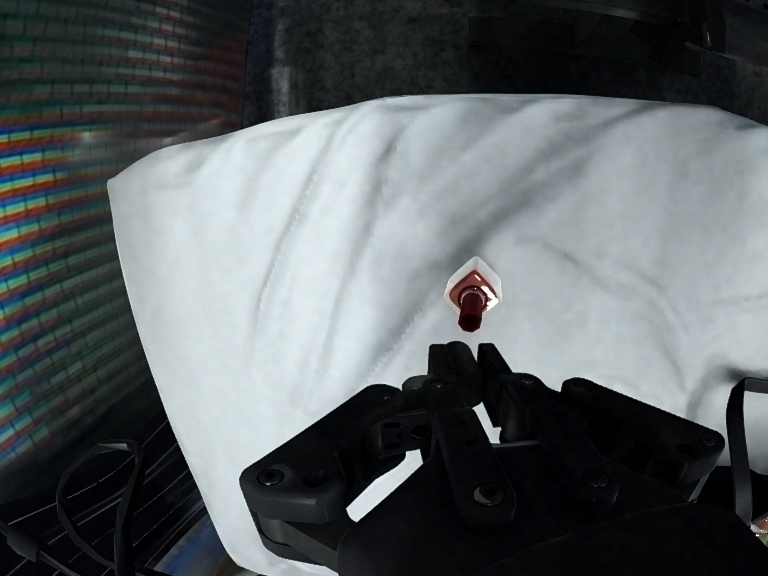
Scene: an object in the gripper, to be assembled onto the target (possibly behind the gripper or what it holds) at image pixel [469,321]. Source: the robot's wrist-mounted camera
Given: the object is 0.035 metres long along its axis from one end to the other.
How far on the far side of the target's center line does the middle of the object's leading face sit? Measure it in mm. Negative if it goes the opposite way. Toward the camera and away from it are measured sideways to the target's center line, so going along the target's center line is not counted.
9.3
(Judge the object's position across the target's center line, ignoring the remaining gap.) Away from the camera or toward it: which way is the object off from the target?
away
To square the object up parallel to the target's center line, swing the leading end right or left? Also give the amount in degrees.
right, 14 degrees
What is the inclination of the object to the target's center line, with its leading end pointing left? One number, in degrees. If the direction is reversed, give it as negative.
14
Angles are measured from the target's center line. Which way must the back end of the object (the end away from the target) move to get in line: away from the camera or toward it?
Away from the camera
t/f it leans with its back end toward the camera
true
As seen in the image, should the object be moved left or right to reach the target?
Right
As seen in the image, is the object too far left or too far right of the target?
Too far left
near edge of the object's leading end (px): [457, 340]
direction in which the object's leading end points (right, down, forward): [0.01, -0.25, 0.97]
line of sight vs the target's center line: 25 degrees
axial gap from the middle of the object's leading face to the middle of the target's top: 22.3 mm
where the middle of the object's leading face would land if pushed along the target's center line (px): [458, 336]
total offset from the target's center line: 10.3 mm
